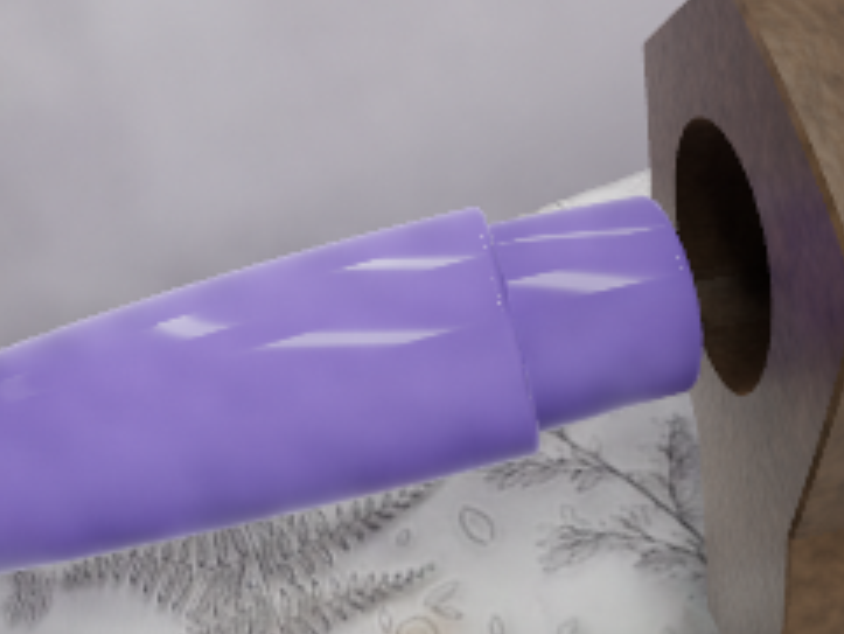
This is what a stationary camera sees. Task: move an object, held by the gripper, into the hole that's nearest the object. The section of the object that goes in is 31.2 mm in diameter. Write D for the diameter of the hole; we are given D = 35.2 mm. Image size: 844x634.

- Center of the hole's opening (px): [716, 256]
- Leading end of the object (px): [669, 291]
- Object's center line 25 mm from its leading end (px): [472, 339]
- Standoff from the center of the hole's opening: 7.1 mm
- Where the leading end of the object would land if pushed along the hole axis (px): [722, 283]
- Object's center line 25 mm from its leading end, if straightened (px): [469, 325]
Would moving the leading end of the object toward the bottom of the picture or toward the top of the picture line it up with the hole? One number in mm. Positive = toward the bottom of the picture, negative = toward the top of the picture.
-3.4
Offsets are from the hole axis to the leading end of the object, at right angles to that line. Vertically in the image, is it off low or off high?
Low
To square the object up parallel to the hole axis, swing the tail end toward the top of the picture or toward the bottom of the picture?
Up
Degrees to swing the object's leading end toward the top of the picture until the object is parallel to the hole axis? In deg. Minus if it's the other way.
-4
